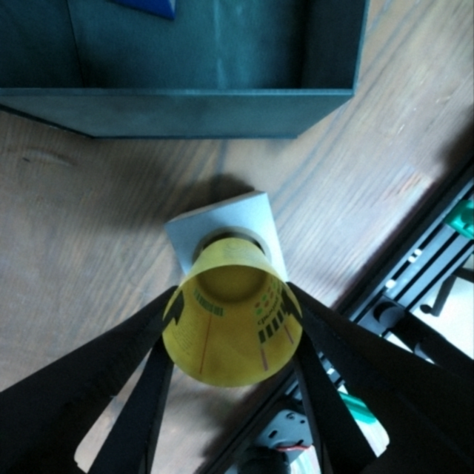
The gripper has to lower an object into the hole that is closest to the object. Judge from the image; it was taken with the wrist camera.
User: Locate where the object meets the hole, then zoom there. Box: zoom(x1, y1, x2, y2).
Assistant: zoom(130, 190, 320, 380)
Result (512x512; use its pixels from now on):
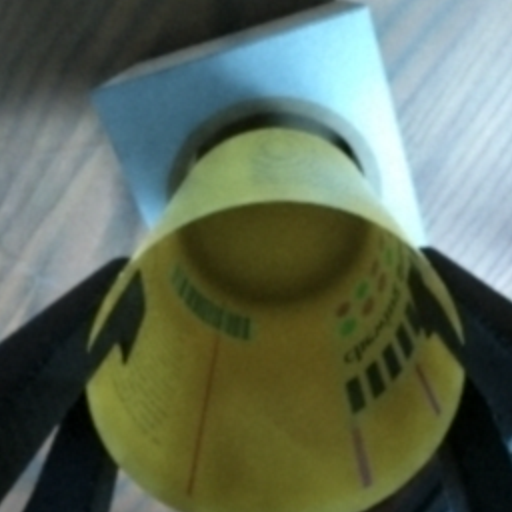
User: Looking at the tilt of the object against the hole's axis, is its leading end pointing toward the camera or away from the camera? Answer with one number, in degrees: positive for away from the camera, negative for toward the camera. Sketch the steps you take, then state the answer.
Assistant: If it were straight, the object would be seen about 27° from end-on
It's seen about 20° from end-on
Its rear end leans 27 - 20 = 7° toward the camera, so its leading end points away from the camera
=> 7
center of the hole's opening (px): [275, 198]
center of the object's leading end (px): [274, 217]
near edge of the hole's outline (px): [274, 109]
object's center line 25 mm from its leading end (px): [275, 257]
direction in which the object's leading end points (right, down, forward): [-0.04, -0.17, 0.98]
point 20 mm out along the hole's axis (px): [275, 232]
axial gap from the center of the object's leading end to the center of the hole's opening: 10.6 mm
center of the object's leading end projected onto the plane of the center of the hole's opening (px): [274, 200]
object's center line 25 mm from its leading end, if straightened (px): [274, 269]
